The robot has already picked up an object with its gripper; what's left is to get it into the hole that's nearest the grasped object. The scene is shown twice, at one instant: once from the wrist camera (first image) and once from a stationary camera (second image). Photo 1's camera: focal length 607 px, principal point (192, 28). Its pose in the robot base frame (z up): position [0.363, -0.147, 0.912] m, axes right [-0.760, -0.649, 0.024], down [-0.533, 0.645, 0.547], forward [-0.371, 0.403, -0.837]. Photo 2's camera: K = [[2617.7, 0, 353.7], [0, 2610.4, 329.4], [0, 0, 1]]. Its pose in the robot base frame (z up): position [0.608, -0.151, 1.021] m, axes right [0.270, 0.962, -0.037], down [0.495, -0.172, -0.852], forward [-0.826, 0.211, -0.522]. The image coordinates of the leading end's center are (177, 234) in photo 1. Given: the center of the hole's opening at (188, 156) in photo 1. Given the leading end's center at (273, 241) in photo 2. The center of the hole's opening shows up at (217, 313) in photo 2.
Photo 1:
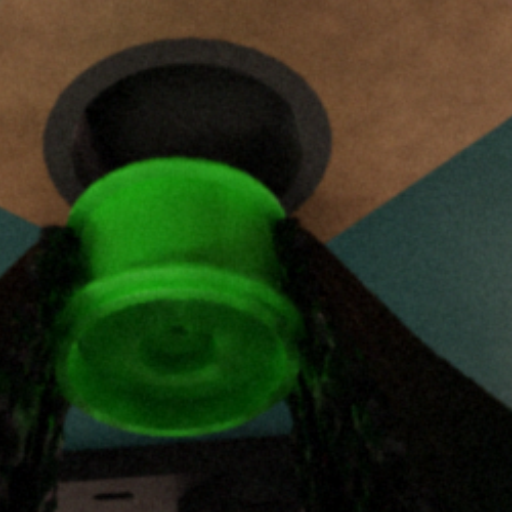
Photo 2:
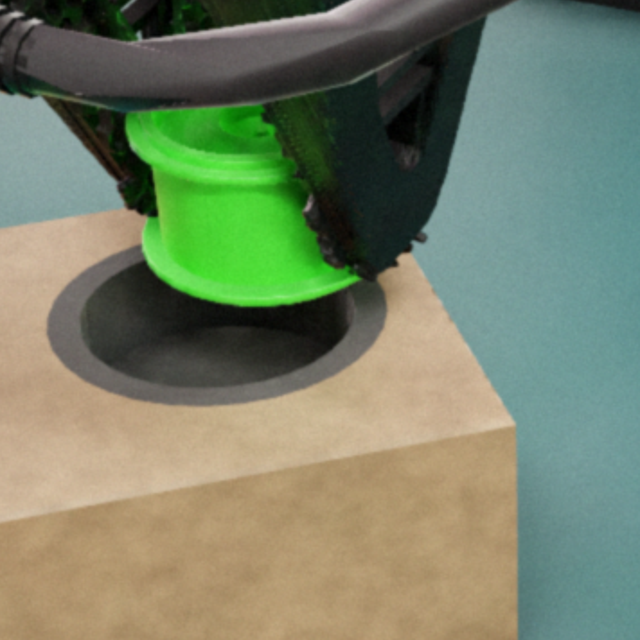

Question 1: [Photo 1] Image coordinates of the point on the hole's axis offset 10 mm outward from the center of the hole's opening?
(189, 207)

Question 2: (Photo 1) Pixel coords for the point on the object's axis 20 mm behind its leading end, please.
(177, 356)

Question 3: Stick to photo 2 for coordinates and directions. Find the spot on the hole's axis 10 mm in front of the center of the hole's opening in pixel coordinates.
(212, 247)

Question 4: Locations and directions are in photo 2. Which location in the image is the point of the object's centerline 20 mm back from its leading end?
(258, 111)

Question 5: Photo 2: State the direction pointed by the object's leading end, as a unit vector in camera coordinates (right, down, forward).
[0.08, 0.82, 0.57]

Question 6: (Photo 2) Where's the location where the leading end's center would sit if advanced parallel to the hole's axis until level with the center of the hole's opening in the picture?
(275, 281)

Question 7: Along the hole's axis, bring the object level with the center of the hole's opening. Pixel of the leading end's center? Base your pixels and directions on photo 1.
(177, 203)

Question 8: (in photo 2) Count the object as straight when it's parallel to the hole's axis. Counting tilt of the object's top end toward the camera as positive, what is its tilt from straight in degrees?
3.0°

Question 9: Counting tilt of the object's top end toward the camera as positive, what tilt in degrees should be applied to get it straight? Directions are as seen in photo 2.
-3.0°

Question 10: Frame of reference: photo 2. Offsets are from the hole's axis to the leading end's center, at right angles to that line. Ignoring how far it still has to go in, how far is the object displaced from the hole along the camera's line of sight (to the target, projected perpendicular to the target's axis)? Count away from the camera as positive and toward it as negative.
+7.3 mm

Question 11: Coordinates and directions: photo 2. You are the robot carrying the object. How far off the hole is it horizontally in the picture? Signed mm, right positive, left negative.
+8.0 mm

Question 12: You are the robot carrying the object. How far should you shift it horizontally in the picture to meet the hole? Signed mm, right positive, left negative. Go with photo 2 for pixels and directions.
-8.0 mm

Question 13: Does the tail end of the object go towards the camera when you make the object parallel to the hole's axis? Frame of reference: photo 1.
No
